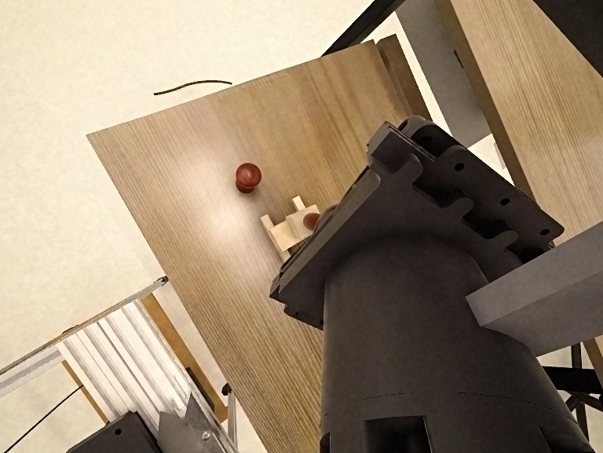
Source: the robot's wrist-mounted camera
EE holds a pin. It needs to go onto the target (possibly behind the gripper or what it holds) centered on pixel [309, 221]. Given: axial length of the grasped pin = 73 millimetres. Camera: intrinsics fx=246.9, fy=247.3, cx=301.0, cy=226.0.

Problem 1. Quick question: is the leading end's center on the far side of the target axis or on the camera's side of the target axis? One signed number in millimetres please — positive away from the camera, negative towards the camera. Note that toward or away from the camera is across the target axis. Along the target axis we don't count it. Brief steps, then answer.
Leading end at (310, 221), target at (309, 221)
Gap along the axis ≈ 3.0 mm
Pushed straight on, it lands at (309, 221)
Its miss has a component of 0.3 px away from the camera
Scale that way ≈ 0.89 px/mm
Offset = 0.3 / 0.89 = 0.3 mm
Answer: 0.3

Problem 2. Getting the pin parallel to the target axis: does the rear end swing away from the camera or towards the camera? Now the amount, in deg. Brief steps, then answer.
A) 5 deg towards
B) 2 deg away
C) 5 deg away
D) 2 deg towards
Leading end at (310, 221)
20 mm back along its center line: (315, 222)
If it were straight, that would be at (317, 219)
The difference has a component of 1.8 px towards the camera
At about 0.96 px/mm, that's 1.8 / 0.96 = 1.9 mm
Its rear end leans asin(1.9 / 20) = 5° that way, so its leading end points away from the camera
Answer: C
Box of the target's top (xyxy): [291, 203, 326, 239]
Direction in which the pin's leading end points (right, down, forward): [-0.22, -0.11, 0.97]
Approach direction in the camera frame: [-0.28, 0.04, 0.96]
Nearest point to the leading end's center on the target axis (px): (310, 221)
